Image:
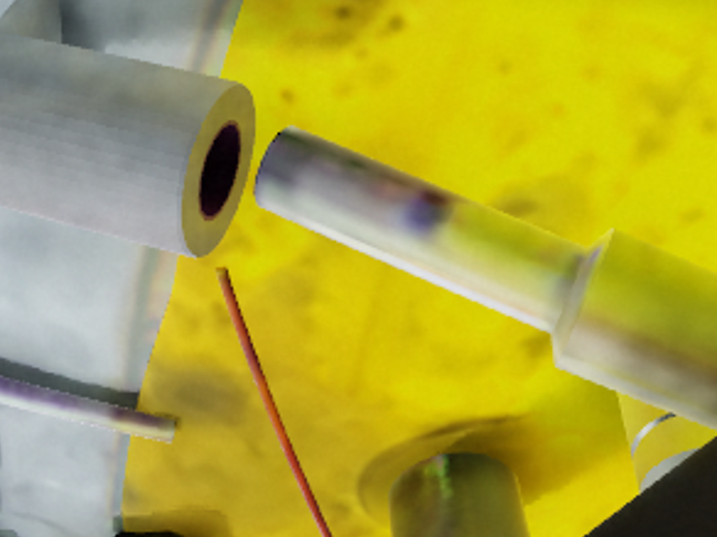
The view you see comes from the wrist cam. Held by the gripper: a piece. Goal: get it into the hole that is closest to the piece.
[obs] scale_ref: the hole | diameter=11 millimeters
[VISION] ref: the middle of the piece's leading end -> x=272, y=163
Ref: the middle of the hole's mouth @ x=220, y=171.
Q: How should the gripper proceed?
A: Tilt the piece's tail end 8.3° up in the image, pivoting on its leading end. Shift the piece 2.2 mm down in the image and 2.1 mm farther from the camera. Then push it straight in.
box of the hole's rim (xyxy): [200, 124, 239, 216]
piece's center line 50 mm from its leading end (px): x=653, y=326
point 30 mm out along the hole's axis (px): x=446, y=227
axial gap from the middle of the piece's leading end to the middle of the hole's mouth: 7.4 mm
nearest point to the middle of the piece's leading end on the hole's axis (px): x=272, y=183
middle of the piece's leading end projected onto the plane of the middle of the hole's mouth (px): x=219, y=151
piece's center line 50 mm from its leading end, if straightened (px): x=673, y=267
